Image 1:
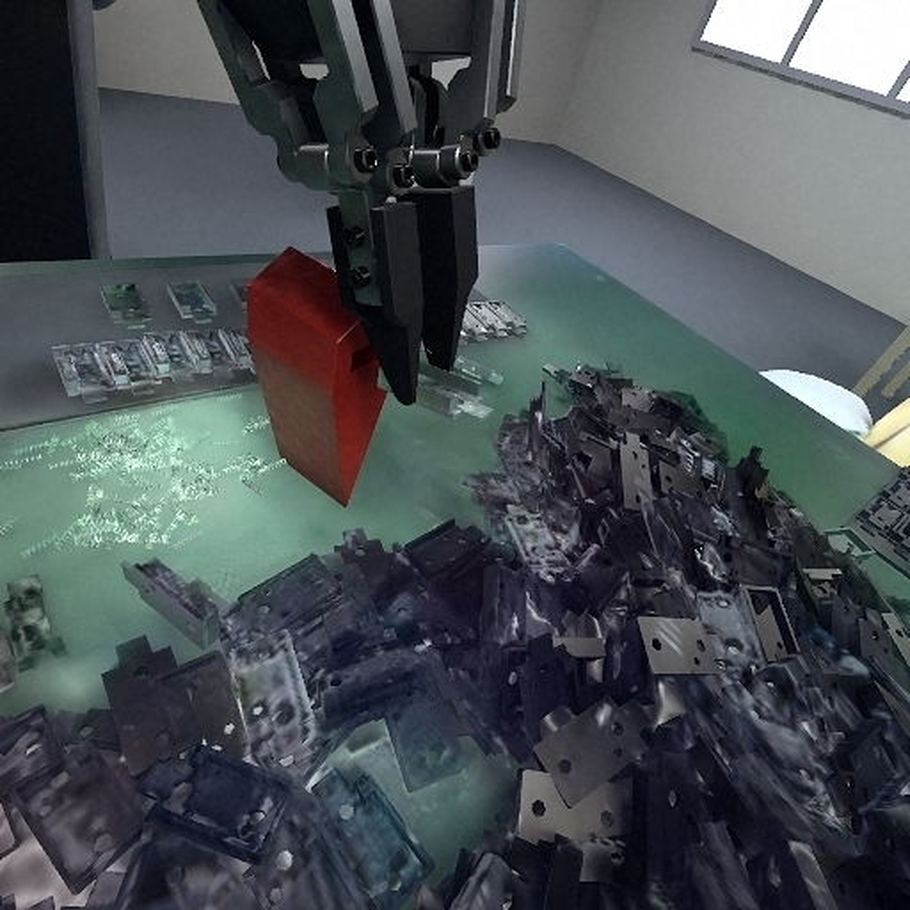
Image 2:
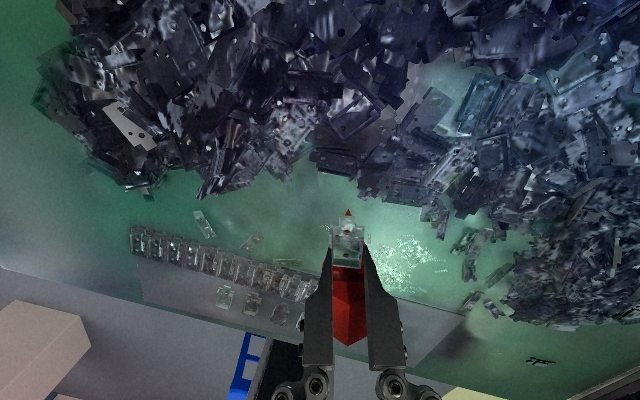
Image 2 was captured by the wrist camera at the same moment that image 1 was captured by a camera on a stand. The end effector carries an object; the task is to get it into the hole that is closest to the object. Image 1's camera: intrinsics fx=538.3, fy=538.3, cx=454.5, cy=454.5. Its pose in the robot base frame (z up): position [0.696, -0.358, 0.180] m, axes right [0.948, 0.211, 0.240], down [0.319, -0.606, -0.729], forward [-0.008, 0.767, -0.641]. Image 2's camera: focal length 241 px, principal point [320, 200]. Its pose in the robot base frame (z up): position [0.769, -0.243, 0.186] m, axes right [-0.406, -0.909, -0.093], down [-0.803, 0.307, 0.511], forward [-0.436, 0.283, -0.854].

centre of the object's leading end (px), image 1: [394, 370]
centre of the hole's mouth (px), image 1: [371, 353]
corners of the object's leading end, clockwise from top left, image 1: [377, 368], [411, 355], [409, 372], [376, 386]
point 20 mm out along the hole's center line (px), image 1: [416, 381]
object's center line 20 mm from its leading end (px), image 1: [442, 390]
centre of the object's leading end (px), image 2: [345, 263]
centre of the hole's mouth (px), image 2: [349, 276]
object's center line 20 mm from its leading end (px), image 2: [346, 242]
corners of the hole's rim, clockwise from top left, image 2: [333, 271], [365, 272], [365, 282], [332, 281]
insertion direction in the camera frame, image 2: [0.03, 0.86, 0.51]
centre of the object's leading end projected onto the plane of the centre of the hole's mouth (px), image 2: [345, 273]
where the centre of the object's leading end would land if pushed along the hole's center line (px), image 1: [374, 358]

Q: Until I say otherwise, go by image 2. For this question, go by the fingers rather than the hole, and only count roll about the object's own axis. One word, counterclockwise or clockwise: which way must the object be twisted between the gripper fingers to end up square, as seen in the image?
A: counterclockwise

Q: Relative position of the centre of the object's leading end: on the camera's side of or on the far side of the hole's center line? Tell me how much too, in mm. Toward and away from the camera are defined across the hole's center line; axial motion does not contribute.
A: 2.8 mm to the far side

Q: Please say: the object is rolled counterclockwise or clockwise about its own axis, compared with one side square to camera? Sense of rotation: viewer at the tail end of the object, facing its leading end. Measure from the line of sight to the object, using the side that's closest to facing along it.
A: clockwise

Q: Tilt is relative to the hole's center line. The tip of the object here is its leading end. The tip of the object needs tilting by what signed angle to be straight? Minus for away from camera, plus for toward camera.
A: +10°

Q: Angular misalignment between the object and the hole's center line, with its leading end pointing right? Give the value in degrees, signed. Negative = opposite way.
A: 0

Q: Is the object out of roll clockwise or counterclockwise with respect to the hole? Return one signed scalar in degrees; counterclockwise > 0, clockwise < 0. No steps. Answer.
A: -5
